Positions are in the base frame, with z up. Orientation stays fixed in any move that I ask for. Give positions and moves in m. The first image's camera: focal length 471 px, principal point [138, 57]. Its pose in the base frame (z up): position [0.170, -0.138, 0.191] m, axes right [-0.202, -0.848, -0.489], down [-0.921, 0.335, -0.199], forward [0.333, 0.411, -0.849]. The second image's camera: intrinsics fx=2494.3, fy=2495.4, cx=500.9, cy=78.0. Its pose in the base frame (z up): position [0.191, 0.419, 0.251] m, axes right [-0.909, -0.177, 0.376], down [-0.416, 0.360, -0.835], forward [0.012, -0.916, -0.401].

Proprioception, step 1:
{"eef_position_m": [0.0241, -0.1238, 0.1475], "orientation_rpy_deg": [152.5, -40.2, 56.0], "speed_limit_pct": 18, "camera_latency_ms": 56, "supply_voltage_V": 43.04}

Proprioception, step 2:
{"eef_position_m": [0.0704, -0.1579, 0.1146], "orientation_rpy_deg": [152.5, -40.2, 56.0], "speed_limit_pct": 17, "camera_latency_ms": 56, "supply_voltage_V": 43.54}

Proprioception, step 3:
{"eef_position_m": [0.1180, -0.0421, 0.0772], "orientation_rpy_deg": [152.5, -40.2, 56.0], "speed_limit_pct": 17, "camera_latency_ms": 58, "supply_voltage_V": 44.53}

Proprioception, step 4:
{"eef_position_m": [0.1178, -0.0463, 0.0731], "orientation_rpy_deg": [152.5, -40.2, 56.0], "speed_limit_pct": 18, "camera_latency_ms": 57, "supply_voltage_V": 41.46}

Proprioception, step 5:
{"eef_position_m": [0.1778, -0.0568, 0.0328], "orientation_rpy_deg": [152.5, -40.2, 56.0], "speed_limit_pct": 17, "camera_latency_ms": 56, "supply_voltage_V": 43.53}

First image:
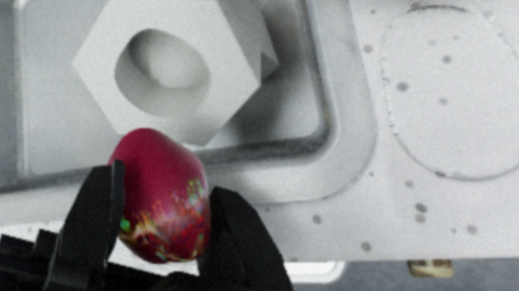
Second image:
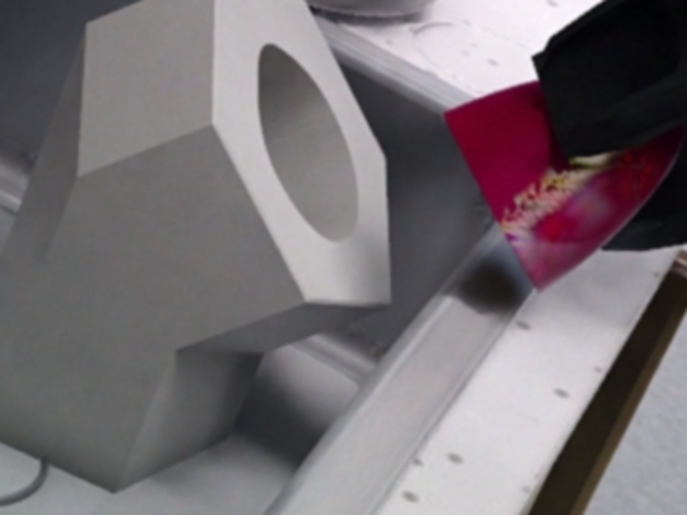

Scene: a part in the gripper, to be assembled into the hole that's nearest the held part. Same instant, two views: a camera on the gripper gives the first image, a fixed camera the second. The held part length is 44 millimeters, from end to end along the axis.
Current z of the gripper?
0.0328 m
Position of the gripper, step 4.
[0.1178, -0.0463, 0.0731]
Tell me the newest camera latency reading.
56 ms
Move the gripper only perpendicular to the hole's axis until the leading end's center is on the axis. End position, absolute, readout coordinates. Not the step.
[0.1958, -0.0661, 0.0491]
